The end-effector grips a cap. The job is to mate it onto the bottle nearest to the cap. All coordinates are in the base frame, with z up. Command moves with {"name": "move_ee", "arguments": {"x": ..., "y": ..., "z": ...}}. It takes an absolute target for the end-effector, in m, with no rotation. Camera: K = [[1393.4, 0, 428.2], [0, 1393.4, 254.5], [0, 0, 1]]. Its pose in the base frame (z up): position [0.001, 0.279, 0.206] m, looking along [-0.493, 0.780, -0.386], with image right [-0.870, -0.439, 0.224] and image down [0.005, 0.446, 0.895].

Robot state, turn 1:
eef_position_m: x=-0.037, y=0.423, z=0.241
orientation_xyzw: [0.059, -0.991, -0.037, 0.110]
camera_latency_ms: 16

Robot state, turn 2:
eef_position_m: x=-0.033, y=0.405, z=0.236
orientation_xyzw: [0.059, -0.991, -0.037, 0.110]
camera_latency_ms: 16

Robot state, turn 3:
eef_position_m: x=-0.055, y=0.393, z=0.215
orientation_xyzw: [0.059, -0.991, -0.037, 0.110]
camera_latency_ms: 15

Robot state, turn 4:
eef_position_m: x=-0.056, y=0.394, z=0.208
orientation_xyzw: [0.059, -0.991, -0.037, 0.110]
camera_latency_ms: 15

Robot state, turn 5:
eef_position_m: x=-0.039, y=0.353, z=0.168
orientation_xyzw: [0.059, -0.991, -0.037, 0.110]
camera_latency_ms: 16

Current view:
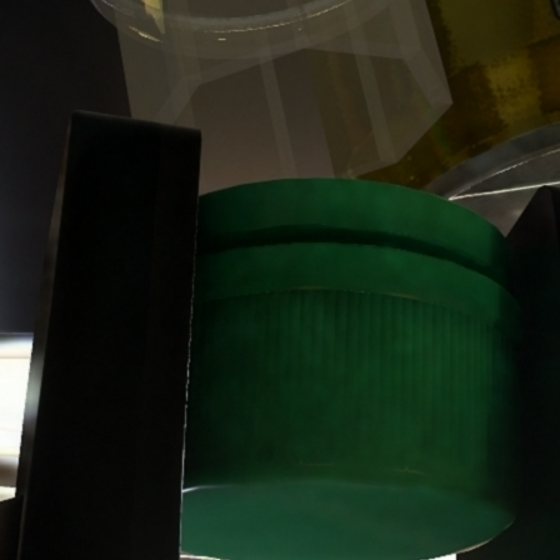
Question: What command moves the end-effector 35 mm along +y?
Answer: {"name": "move_ee", "arguments": {"x": -0.039, "y": 0.388, "z": 0.168}}
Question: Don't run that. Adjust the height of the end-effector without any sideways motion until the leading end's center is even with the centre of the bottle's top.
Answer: {"name": "move_ee", "arguments": {"x": -0.039, "y": 0.353, "z": 0.160}}
